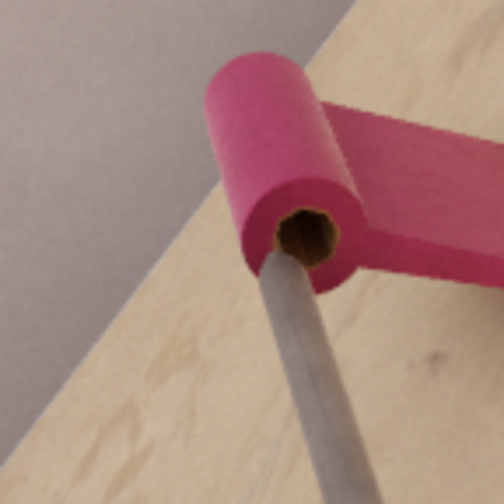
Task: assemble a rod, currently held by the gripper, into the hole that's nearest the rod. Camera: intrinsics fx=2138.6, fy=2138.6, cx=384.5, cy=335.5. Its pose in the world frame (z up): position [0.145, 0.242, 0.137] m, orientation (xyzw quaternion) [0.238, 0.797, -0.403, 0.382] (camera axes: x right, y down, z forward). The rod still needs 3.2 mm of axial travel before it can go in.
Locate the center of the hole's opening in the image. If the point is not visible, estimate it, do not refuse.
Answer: [306, 238]

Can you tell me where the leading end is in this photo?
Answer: [275, 254]

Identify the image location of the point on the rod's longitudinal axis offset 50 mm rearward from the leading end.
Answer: [342, 466]

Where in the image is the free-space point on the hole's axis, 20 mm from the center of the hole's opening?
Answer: [328, 302]

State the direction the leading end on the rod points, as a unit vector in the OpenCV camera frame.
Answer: [-0.19, -0.51, 0.84]

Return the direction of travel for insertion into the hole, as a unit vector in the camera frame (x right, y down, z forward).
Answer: [-0.17, -0.44, 0.88]

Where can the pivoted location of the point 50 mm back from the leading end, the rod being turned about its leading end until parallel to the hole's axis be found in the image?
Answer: [332, 437]

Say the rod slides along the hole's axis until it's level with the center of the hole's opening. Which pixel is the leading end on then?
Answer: [272, 245]

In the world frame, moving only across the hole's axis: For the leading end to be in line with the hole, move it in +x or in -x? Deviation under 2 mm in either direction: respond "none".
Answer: -x

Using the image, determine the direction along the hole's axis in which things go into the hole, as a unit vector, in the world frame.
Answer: [0.17, -0.99, 0.00]

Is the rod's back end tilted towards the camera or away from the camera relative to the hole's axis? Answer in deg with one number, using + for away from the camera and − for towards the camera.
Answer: 5

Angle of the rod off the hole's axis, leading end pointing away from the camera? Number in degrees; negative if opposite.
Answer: -5

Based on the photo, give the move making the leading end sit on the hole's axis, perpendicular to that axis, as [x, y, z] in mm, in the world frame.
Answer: [-3.1, -0.5, -3.4]

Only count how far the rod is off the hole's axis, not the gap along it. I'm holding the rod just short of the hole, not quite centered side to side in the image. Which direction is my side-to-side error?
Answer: Leftward.

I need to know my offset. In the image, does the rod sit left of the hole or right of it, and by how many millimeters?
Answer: Left of it, 4.6 mm

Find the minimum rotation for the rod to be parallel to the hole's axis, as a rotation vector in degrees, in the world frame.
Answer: [4, 1, 3]
